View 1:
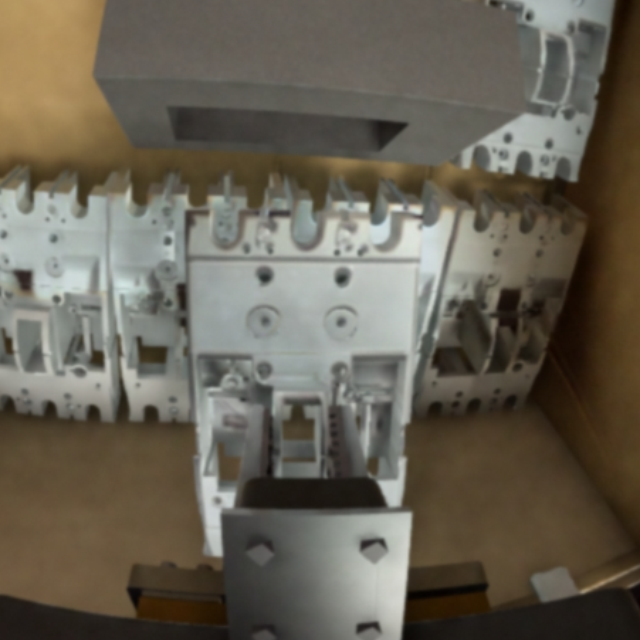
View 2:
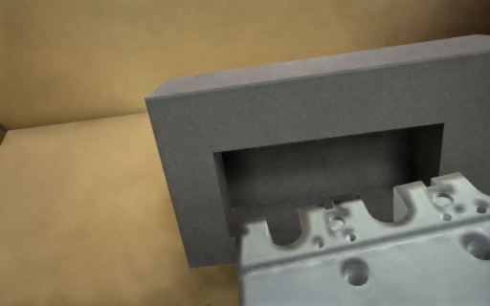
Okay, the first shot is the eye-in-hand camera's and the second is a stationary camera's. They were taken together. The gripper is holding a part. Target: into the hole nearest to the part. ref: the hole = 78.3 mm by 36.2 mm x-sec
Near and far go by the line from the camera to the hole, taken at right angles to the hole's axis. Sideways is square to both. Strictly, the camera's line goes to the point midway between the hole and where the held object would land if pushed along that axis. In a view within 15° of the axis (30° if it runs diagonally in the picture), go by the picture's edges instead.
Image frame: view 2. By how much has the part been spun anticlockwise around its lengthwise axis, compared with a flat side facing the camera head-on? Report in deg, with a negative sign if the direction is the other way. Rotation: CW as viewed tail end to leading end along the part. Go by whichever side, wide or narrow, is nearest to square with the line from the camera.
-16
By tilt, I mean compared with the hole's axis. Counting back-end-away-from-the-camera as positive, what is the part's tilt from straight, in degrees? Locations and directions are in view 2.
12 degrees
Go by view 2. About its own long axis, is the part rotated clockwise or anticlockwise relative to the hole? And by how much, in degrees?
7° anticlockwise
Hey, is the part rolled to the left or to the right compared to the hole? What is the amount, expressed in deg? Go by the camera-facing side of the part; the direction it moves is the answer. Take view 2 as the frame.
7° left
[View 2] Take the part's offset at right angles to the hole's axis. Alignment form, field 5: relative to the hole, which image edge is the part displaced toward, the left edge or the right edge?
Right edge
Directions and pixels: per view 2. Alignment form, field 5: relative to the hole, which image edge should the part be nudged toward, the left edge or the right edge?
Left edge
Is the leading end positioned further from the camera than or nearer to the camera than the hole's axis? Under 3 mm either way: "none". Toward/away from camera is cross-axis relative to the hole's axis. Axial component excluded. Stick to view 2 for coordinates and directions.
Further
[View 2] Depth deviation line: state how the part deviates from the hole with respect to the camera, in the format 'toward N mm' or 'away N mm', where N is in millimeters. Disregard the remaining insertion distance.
away 4.4 mm
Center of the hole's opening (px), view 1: (284, 130)
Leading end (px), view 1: (303, 209)
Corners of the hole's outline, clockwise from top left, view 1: (165, 105), (410, 123), (379, 152), (175, 140)
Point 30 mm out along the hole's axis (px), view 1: (281, 215)
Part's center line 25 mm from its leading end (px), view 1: (301, 282)
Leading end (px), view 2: (377, 232)
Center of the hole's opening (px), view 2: (328, 184)
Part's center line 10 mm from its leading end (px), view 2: (392, 262)
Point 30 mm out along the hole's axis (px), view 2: (353, 236)
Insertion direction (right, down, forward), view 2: [0.00, -0.39, 0.92]
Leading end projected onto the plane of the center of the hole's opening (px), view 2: (349, 185)
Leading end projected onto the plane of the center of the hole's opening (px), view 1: (305, 132)
